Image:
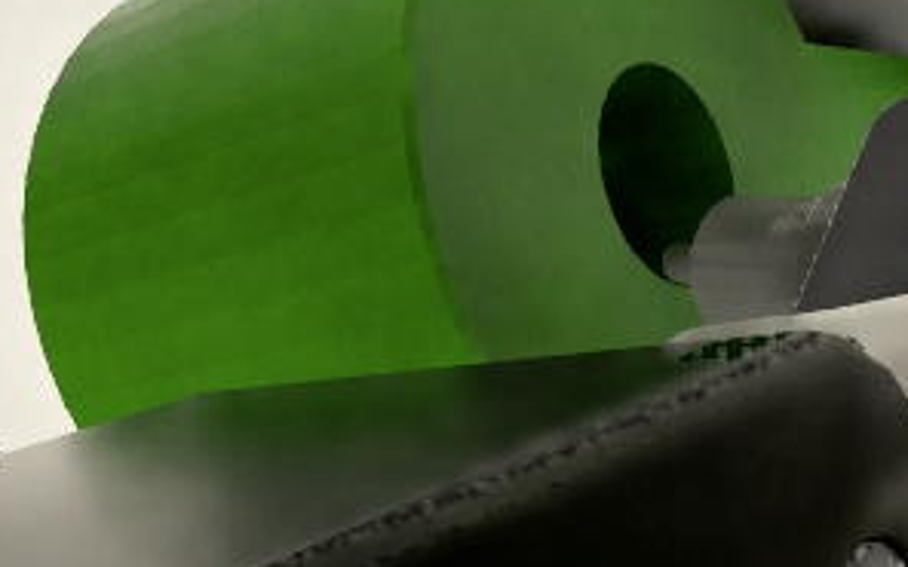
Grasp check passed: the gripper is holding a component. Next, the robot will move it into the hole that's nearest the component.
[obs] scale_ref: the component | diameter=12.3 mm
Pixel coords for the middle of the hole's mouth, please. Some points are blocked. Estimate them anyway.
(670, 174)
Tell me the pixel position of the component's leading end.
(667, 262)
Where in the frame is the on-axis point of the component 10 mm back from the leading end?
(776, 268)
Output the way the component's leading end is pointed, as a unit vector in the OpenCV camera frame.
[-0.73, -0.07, 0.68]
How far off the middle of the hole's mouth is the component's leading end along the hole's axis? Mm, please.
3.3 mm
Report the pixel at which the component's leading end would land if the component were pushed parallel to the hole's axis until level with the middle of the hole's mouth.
(630, 271)
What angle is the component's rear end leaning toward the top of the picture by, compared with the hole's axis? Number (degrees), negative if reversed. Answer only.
-11
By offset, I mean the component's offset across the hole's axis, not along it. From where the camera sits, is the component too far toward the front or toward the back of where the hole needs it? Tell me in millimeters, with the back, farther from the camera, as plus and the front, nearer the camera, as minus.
-8.0 mm
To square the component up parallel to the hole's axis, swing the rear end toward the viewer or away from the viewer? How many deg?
away, 11 degrees
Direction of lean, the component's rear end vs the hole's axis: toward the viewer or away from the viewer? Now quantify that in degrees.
toward, 11 degrees
